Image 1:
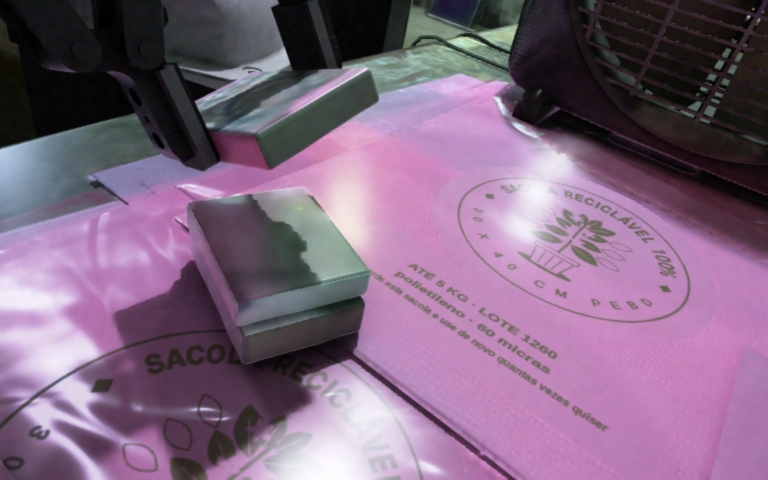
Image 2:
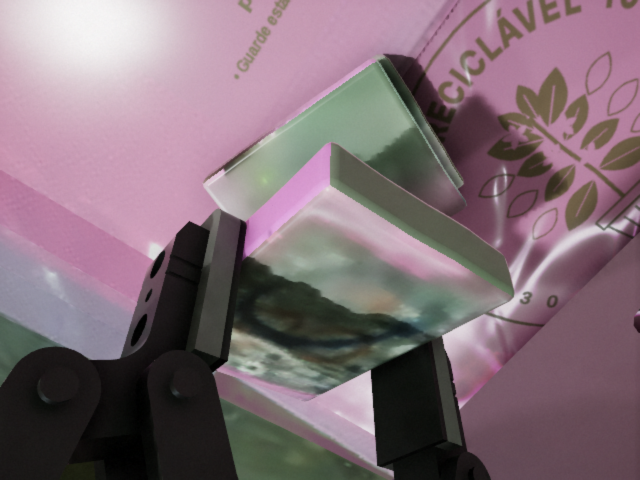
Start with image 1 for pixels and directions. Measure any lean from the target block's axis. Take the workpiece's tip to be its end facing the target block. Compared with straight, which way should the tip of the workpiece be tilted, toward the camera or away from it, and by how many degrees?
Away from the camera, 8°
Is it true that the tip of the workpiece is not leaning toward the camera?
No
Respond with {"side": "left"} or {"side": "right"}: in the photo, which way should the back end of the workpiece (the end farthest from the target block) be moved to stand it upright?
{"side": "right"}
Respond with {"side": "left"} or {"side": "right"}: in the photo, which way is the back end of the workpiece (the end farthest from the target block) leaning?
{"side": "left"}
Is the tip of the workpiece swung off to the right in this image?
Yes.
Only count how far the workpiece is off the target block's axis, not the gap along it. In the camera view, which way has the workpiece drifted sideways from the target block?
To the left
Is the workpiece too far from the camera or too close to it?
Too far from the camera, by 7.5 mm.
